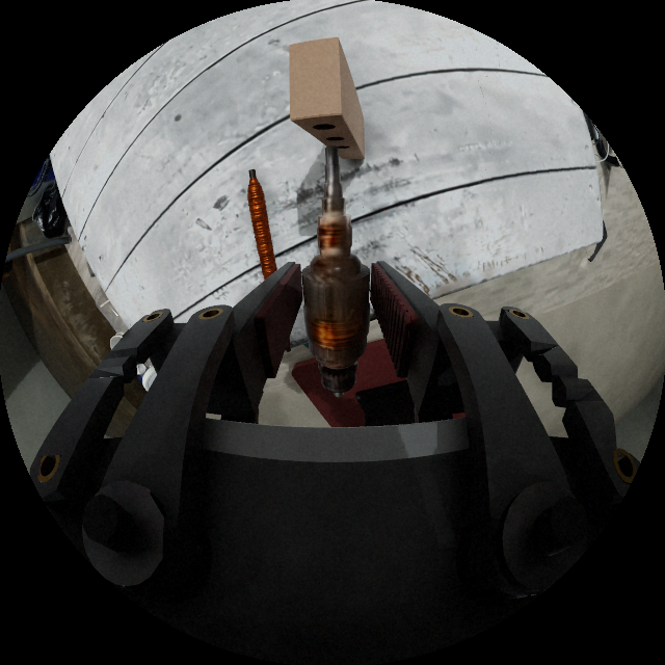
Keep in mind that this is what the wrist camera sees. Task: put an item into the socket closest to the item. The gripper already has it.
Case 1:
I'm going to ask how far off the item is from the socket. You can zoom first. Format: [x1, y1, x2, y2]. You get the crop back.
[270, 110, 380, 220]
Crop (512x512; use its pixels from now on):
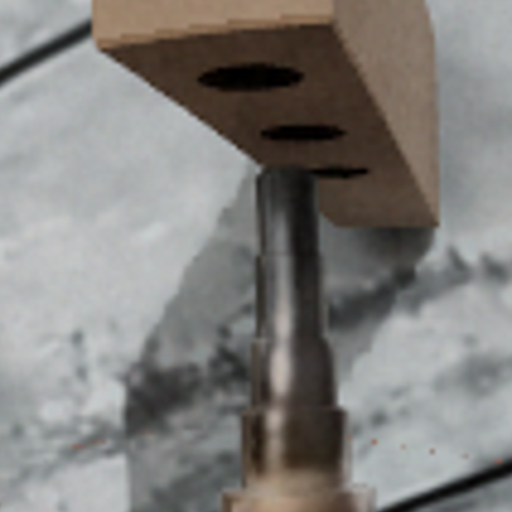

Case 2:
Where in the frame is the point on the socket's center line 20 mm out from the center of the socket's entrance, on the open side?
[308, 334]

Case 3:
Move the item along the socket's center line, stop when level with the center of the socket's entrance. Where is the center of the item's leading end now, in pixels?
[285, 143]

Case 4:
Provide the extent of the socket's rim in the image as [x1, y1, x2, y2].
[260, 124, 345, 142]

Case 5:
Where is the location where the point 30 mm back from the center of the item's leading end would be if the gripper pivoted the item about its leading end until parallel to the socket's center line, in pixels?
[294, 463]

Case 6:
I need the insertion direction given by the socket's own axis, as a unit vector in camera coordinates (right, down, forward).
[-0.03, -0.82, -0.57]

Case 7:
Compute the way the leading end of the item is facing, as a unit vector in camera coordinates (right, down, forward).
[-0.03, -0.83, -0.56]

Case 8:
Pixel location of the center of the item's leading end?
[286, 170]

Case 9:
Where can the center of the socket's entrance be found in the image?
[303, 133]

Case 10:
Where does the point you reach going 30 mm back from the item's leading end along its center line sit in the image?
[296, 463]

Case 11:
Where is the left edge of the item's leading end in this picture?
[254, 171]
